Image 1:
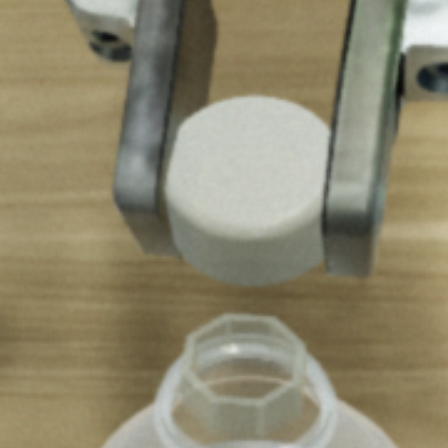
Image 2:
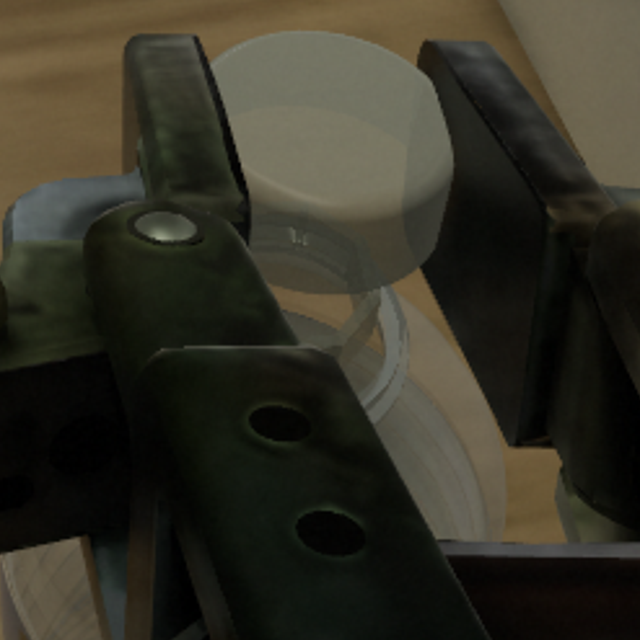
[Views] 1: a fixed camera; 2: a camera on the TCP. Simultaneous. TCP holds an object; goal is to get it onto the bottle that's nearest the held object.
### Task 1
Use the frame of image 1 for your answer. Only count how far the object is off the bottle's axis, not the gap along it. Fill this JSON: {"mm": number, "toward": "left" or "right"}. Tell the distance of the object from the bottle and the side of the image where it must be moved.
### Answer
{"mm": 2.4, "toward": "left"}

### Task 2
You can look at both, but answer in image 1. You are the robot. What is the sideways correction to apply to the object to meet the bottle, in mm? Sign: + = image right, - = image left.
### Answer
-2.4 mm

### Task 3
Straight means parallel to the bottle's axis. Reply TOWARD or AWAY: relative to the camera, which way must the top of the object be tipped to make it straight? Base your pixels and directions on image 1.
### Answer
AWAY

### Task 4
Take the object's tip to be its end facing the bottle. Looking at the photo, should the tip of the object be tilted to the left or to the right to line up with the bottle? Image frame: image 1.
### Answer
To the left.

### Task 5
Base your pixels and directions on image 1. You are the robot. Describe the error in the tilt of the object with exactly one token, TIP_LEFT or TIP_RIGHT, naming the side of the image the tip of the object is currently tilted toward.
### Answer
TIP_RIGHT

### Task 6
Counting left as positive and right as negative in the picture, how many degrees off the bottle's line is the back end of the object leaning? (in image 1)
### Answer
4°

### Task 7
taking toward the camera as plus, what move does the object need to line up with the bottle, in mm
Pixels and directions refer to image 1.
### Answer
+5.9 mm
